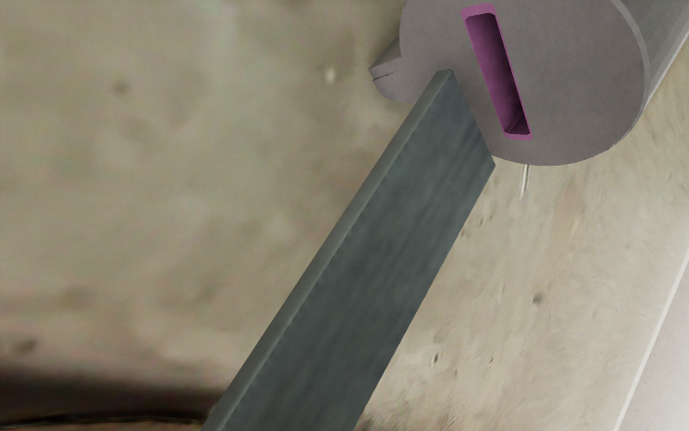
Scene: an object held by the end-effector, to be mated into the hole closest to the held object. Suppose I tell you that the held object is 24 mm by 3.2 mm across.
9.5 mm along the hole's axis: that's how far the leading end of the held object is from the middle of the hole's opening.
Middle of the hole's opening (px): [500, 81]
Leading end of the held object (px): [469, 121]
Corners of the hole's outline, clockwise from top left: [463, 17], [493, 11], [530, 135], [504, 133]
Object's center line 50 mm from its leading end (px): [321, 372]
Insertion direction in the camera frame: [0.60, -0.77, 0.24]
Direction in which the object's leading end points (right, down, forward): [0.52, -0.81, 0.28]
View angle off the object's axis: 52°
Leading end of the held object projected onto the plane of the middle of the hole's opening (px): [496, 86]
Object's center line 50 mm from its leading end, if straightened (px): [297, 353]
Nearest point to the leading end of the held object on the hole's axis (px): [473, 117]
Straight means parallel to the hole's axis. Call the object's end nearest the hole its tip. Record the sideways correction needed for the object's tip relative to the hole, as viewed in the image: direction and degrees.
Right, 5°
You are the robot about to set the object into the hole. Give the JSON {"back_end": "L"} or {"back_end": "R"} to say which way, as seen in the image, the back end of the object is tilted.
{"back_end": "R"}
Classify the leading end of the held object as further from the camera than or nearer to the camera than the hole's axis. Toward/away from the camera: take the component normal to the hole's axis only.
Further
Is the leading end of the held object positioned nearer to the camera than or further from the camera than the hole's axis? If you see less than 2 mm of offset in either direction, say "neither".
neither
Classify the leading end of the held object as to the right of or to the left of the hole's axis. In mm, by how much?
Left, 0.1 mm
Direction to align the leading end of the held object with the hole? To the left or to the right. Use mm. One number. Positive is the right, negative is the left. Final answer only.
+0.1
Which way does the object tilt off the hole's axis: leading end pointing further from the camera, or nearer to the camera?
Further
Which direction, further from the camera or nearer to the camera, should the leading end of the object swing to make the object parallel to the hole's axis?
Nearer
